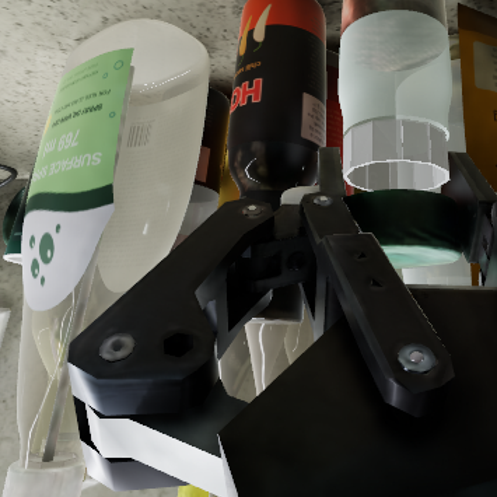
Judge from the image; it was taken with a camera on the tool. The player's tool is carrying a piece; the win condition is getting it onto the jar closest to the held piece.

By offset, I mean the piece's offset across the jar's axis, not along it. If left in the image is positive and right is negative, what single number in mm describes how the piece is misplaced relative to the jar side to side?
+1 mm
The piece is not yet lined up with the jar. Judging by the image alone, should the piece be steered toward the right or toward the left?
Toward the right
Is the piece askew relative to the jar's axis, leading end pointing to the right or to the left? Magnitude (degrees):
2 degrees left
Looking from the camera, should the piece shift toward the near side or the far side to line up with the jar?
Near side
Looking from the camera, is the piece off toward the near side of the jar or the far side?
Far side
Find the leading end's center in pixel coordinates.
(394, 207)
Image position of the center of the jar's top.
(396, 178)
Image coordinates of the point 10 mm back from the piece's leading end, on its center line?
(396, 236)
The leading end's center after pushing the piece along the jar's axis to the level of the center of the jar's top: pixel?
(393, 181)
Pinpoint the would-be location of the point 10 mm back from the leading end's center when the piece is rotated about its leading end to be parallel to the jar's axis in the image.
(395, 236)
